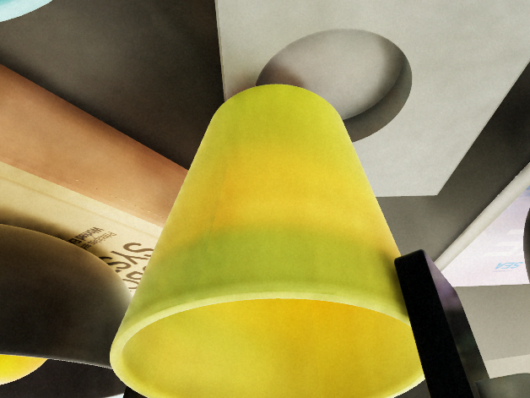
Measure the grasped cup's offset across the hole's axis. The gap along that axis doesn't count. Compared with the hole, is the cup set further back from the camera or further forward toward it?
Further back

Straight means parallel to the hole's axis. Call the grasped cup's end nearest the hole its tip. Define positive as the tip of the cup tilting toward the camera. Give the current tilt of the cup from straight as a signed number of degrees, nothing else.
-11

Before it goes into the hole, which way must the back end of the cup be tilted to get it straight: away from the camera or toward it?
The back end must be tilted 11° away from the camera.

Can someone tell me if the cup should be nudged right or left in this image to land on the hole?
It should be nudged right.
